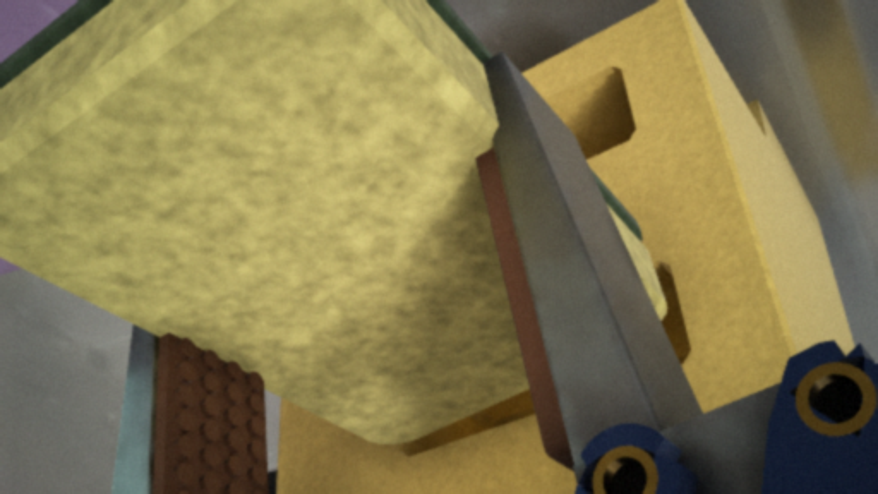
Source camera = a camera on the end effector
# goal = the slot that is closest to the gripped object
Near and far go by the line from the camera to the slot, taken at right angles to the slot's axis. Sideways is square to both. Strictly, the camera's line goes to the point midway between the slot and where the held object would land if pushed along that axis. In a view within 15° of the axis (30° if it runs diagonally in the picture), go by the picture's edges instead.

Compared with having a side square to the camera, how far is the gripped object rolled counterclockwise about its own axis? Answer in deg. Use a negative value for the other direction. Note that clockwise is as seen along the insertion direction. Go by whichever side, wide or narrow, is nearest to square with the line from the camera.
-34
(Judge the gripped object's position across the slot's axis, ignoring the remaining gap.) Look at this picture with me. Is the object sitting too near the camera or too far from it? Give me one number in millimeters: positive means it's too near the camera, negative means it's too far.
+2.1 mm
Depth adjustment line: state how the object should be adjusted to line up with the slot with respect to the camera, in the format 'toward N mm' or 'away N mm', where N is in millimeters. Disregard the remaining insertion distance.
away 2.1 mm
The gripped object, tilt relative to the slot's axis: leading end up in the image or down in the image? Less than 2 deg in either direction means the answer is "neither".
neither
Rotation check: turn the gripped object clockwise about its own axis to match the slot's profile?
Yes
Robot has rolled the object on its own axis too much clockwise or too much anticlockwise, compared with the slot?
anticlockwise
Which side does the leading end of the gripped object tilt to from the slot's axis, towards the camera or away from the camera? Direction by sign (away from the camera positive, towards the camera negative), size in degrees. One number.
+1
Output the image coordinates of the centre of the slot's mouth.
(528, 362)
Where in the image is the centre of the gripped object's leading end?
(514, 347)
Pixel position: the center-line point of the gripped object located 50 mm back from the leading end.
(345, 221)
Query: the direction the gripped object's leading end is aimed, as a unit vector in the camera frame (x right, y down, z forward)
[0.56, 0.45, 0.70]
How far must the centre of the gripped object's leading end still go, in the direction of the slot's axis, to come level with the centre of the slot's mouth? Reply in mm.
8.7 mm
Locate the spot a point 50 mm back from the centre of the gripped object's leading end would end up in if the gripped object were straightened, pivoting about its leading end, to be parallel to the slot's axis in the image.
(343, 218)
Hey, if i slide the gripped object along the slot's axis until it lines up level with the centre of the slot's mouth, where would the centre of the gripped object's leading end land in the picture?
(537, 364)
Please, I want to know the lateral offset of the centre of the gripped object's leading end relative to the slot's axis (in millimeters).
2.2 mm
